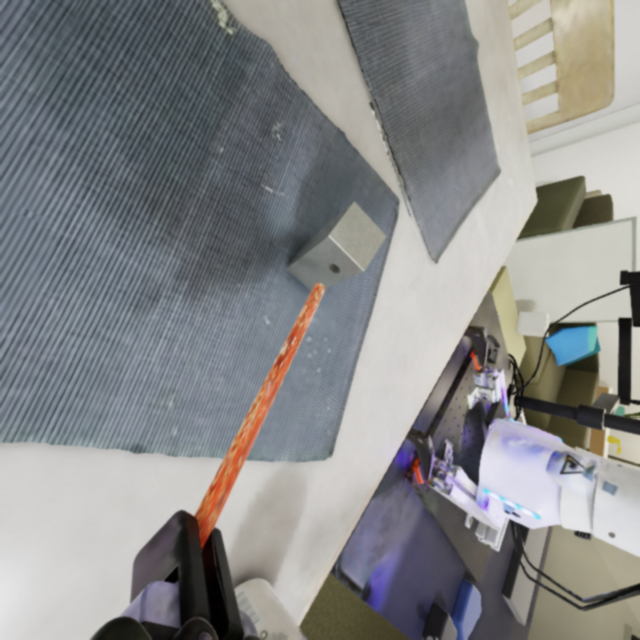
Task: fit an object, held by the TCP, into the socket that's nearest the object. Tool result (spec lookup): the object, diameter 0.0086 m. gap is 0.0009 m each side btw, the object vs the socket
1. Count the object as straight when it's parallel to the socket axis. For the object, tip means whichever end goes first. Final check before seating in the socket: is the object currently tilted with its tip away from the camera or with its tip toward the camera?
It is tilted with its tip 23° away from the camera.

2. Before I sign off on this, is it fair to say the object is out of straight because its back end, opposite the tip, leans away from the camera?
No

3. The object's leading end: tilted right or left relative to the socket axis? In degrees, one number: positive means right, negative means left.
-6

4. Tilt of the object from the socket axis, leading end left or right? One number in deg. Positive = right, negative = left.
-6

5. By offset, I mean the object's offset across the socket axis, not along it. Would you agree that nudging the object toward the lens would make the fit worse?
Yes

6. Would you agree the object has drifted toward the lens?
Yes
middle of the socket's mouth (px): (334, 268)
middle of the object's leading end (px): (320, 287)
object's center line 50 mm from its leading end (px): (297, 333)
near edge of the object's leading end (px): (322, 283)
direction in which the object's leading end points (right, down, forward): [0.28, -0.65, 0.70]
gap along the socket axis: 22.6 mm
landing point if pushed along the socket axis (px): (335, 266)
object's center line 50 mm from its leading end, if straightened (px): (282, 341)
